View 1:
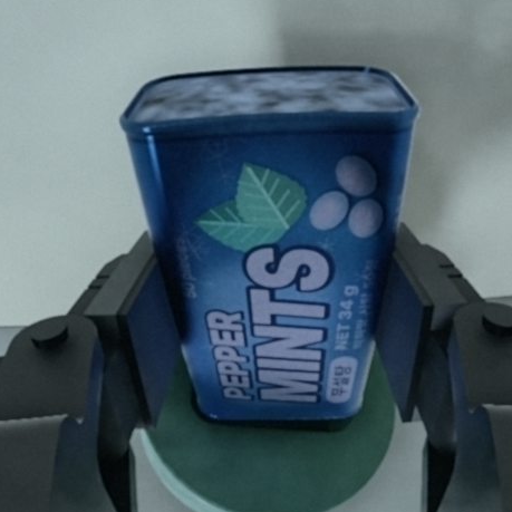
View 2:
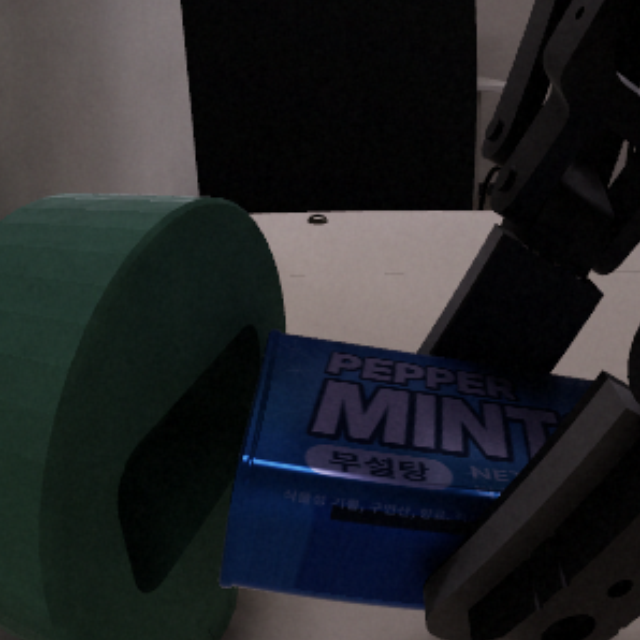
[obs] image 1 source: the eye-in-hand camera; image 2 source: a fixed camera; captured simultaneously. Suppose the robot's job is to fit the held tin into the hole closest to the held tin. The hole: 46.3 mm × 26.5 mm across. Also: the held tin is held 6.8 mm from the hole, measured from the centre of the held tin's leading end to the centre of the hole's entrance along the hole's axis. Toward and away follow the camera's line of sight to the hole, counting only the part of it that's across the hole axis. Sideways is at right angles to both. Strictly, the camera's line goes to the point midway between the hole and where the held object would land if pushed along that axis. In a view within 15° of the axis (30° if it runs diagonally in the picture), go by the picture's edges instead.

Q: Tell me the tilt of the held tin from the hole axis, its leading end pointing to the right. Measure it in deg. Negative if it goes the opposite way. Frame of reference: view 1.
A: 17
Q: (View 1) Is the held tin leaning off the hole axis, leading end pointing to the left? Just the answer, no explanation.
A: No
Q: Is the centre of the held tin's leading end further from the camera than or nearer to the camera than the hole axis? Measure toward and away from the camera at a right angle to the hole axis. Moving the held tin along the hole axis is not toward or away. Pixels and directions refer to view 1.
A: Nearer
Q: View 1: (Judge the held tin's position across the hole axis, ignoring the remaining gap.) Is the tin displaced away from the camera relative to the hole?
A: No
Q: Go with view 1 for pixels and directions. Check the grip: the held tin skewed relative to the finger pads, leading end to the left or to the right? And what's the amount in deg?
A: Left, 1°
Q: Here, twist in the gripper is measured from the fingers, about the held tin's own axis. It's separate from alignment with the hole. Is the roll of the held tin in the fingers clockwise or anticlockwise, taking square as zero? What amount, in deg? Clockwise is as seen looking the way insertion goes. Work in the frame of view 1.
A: Clockwise, 1°
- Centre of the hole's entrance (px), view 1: (274, 384)
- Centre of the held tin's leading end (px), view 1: (279, 382)
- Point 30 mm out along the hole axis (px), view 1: (307, 332)
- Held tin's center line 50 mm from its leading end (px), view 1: (278, 231)
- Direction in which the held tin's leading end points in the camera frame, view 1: [0.03, 0.72, 0.69]
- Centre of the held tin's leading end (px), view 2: (247, 445)
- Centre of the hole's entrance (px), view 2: (205, 449)
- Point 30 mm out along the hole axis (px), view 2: (398, 491)
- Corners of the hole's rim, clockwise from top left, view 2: (258, 310), (262, 433), (141, 611), (109, 475)
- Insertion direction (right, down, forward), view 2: [-0.89, -0.13, 0.44]
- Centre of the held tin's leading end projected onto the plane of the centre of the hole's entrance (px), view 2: (206, 436)
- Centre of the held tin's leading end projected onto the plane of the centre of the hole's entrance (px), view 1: (273, 392)
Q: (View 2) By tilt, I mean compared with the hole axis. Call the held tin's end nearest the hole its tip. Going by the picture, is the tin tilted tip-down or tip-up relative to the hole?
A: tip-down
